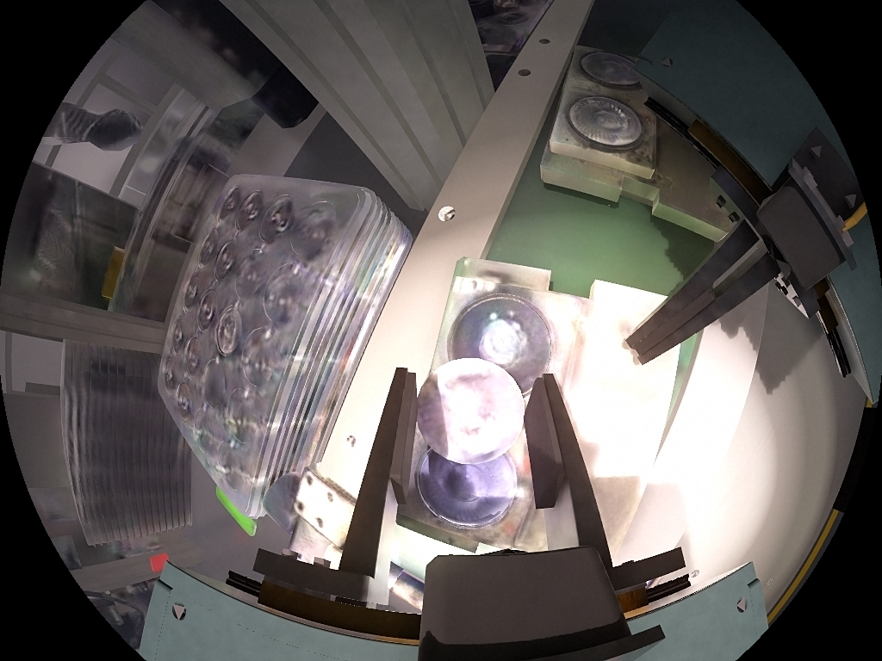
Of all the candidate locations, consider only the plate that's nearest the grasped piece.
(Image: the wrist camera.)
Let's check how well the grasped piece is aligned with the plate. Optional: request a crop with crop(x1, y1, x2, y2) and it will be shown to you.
crop(270, 141, 790, 661)
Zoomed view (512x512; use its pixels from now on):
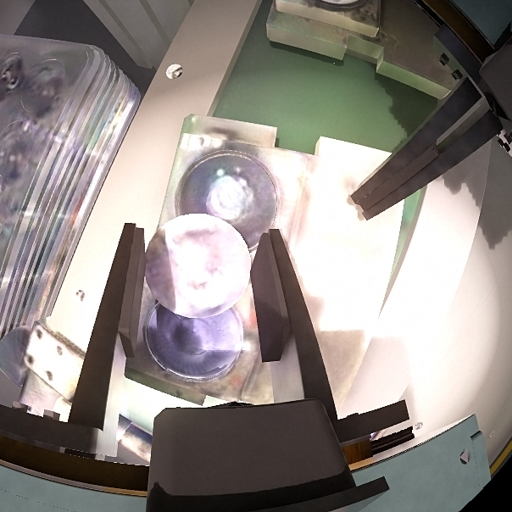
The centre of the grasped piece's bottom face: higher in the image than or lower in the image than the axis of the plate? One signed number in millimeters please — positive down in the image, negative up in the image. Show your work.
Leading end at x=198, y=264, plate at x=211, y=273
Gap along the axis ≈ 13.4 mm
Pushed straight on, it lands at x=204, y=261
Its miss has a component of 12.5 px up in the image
Scale that way ≈ 2.15 px/mm
Offset = 12.5 / 2.15 = 5.8 mm
Final answer: -5.8
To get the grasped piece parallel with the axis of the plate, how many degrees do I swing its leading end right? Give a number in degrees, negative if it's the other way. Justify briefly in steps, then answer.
Leading end at x=198, y=264
10 mm back along its center line: x=200, y=259
If it were straight, that would be at x=192, y=266
The difference has a component of 7.2 px right
At about 2.55 px/mm, that's 7.2 / 2.55 = 2.8 mm
Its tail end leans asin(2.8 / 10) = 16° that way, so its leading end points left
Final answer: +16
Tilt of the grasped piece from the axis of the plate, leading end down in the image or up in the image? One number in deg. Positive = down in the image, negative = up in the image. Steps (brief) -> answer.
Leading end at x=198, y=264
10 mm back along its center line: x=200, y=259
If it were straight, that would be at x=192, y=266
The difference has a component of 7.6 px up in the image
At about 2.57 px/mm, that's 7.6 / 2.57 = 3.0 mm
Its tail end leans asin(3.0 / 10) = 17° that way, so its leading end points down in the image
Final answer: +17
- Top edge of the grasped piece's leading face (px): x=196, y=213
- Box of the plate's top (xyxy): [122, 131, 308, 405]
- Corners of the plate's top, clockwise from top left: x=179, y=131, x=308, y=154, x=237, y=405, x=122, y=365
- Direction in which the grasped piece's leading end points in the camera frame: [0.01, 0.44, 0.90]
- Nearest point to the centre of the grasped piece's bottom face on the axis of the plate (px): x=206, y=278
